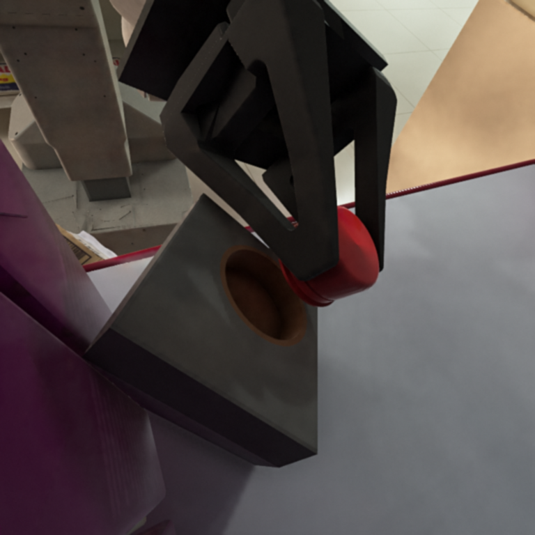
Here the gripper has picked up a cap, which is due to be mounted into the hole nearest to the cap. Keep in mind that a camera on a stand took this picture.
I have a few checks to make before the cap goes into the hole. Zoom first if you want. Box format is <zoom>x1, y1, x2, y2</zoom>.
<zoom>180, 210, 410, 440</zoom>
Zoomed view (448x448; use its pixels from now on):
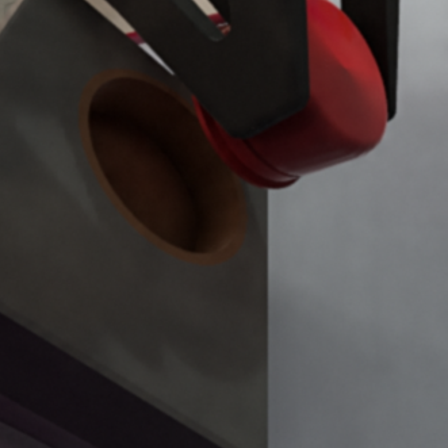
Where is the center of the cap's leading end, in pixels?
x=249, y=107
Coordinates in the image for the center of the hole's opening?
x=169, y=160
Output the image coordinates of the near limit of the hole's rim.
x=118, y=197
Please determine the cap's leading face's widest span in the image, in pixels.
174
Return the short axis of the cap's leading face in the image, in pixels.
98
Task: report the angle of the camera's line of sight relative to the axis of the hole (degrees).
57
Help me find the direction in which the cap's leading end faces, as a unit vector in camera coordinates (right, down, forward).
[-0.68, 0.34, 0.65]
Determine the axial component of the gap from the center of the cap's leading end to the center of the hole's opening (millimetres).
16
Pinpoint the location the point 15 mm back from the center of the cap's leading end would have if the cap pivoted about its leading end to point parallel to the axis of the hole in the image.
x=311, y=60
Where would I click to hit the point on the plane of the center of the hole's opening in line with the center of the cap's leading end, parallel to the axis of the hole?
x=190, y=151
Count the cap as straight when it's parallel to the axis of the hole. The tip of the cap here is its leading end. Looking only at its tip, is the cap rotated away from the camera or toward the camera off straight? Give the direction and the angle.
Away from the camera, 11°
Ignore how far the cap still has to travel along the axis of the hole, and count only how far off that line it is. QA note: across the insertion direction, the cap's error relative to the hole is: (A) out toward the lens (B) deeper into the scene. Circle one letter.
B
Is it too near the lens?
No
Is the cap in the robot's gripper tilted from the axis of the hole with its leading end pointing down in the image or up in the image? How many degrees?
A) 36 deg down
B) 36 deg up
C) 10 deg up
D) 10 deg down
C
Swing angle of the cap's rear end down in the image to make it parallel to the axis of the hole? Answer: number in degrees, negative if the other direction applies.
-10
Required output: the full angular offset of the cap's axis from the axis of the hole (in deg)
15
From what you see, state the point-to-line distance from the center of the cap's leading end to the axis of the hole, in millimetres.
8
